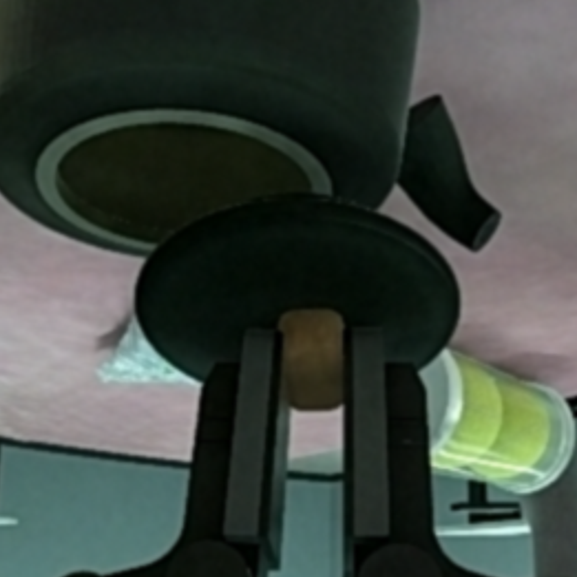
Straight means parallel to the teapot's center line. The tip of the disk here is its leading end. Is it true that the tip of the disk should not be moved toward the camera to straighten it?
No
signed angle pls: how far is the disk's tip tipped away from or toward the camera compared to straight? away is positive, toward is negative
+17°
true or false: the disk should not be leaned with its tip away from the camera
true
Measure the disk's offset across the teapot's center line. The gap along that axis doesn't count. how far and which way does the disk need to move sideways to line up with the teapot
23.1 mm left
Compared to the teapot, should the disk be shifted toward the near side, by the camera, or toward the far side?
Toward the near side, 4.0 mm.
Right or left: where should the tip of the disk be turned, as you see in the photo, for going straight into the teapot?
left
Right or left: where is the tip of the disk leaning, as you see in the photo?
right
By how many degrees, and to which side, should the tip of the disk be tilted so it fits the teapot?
2° to the left
